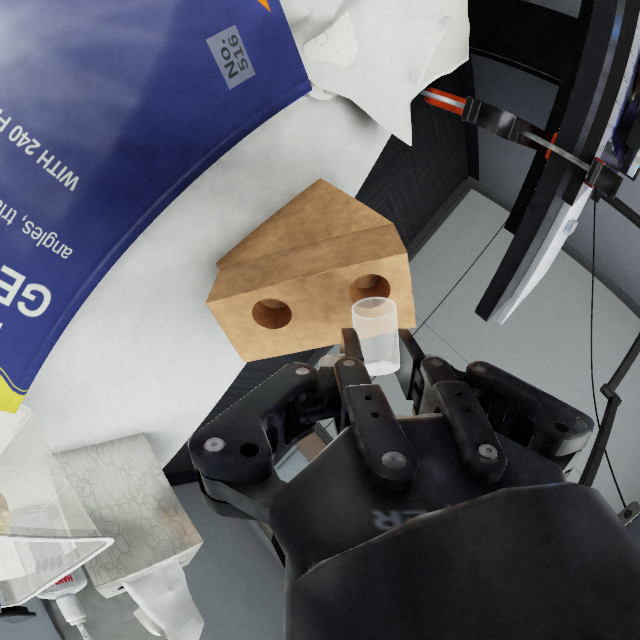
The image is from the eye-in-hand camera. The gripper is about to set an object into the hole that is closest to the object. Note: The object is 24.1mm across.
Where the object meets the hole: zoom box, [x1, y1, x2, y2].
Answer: [300, 240, 460, 400]
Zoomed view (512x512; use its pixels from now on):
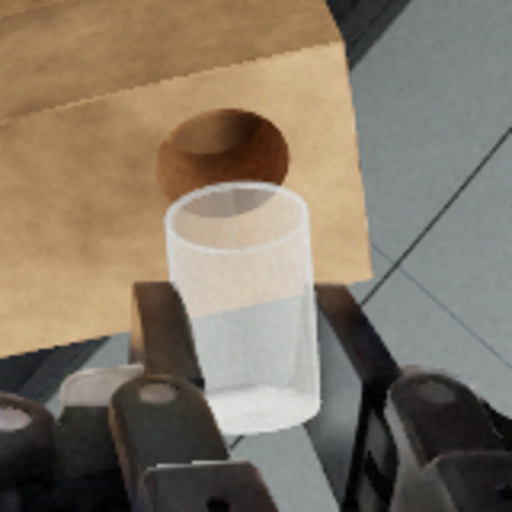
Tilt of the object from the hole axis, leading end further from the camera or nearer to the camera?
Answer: nearer
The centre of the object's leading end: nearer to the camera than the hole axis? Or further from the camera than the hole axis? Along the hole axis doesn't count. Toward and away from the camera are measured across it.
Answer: nearer
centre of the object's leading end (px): (236, 217)
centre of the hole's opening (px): (222, 165)
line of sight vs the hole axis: 38 deg
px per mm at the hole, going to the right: 5.5
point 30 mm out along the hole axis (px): (246, 278)
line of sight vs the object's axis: 62 deg
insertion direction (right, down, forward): [-0.01, -0.66, 0.75]
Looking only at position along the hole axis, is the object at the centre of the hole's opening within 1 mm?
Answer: no
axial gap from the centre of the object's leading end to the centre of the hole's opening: 17.5 mm
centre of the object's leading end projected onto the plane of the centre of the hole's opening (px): (222, 155)
